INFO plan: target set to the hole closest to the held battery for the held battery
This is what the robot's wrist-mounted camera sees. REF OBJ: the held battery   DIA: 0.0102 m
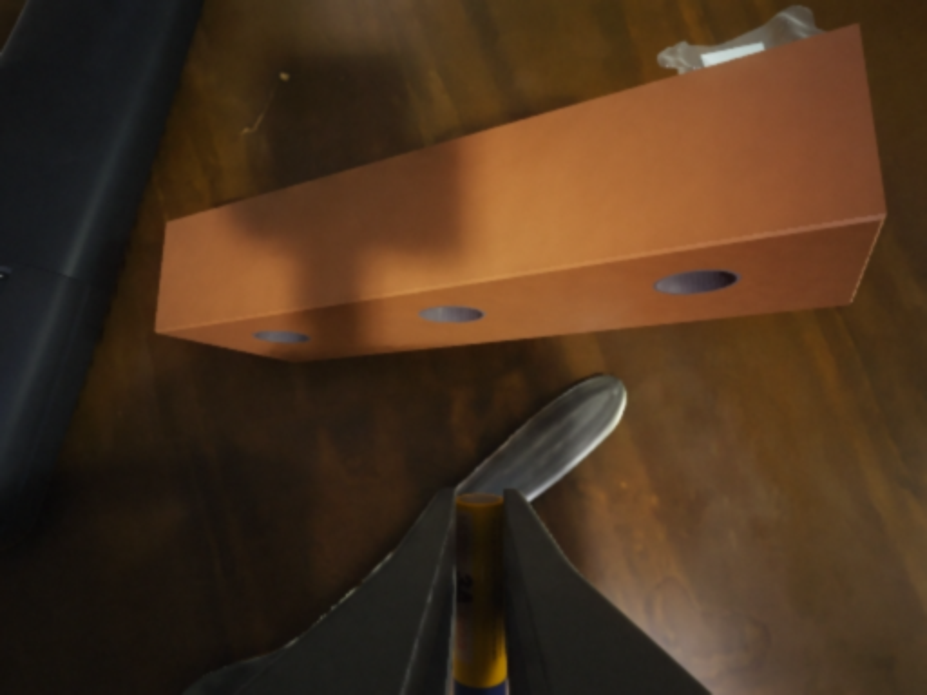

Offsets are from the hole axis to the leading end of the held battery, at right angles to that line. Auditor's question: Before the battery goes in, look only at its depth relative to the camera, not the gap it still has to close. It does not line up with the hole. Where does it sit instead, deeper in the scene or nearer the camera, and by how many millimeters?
Deeper in the scene, 5.3 mm
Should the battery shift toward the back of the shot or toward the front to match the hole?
Toward the front
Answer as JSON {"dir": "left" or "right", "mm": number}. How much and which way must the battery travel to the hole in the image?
{"dir": "left", "mm": 5.3}
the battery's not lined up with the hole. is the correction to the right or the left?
to the left
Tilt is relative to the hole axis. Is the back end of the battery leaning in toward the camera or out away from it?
away
